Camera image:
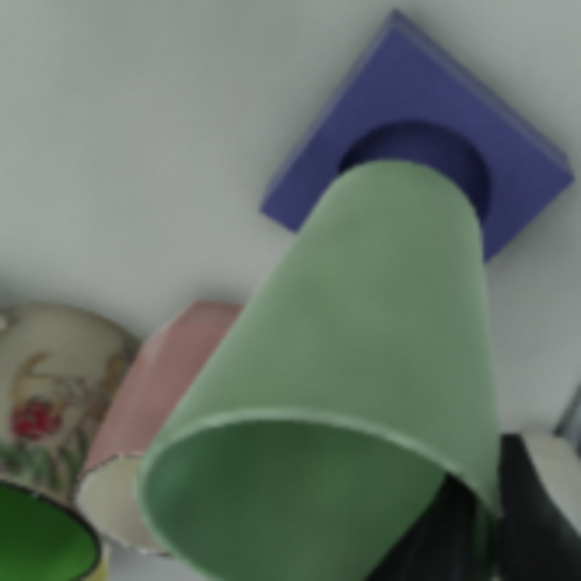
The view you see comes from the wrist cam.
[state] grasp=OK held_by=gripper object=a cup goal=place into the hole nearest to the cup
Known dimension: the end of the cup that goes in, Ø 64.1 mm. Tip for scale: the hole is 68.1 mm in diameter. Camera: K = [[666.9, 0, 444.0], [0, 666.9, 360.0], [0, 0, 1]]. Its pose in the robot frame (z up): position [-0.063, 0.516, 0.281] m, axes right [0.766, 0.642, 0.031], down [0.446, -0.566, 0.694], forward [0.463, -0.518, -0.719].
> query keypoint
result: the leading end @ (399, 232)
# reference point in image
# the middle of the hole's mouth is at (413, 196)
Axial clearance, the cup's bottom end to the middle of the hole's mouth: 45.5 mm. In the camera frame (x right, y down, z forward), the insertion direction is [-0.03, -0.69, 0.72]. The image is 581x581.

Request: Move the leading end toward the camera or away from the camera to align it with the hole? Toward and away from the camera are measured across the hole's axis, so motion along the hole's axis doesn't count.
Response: away
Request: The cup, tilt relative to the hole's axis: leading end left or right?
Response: right
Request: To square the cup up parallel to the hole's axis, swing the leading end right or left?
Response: left
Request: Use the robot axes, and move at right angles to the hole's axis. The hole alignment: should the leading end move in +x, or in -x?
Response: +x
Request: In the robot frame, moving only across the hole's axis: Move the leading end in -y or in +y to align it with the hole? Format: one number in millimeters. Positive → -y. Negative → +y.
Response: +5
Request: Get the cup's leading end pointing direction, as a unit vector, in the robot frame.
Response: [0.10, 0.08, -0.99]
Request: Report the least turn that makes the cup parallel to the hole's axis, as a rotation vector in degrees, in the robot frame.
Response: [-5, 6, 0]
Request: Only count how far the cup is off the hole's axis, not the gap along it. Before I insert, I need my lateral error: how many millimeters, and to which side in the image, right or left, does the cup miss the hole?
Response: 5 mm, left
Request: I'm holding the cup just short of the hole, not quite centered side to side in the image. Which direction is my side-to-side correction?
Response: Rightward.
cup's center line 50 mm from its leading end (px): (376, 319)
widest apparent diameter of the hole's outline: 157 px
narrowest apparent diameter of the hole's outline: 140 px
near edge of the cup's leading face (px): (400, 158)
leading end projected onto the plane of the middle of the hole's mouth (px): (401, 173)
